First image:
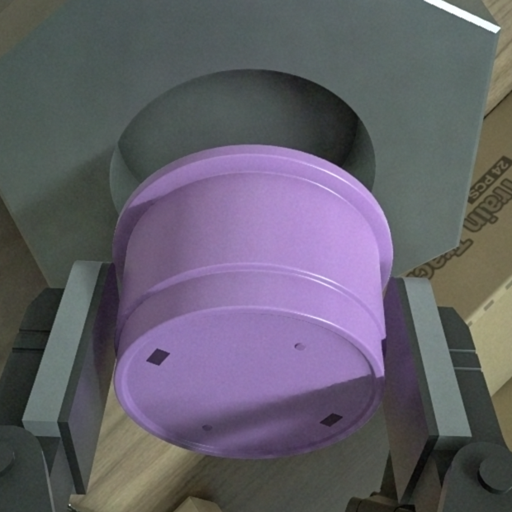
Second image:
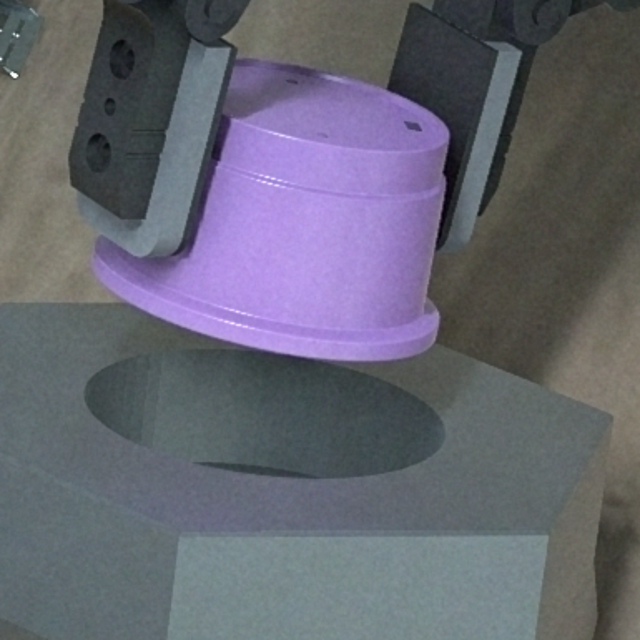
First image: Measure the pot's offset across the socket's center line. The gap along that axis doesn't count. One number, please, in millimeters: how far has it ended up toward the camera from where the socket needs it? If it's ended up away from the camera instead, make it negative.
-3 mm

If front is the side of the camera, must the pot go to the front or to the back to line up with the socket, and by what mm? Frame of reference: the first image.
To the front, 3 mm.

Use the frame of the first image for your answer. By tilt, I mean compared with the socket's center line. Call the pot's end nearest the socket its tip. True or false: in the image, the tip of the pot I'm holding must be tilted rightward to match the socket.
False

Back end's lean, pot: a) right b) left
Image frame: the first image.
b

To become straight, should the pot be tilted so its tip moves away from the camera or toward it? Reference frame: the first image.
It should be tilted so its tip moves toward the camera.
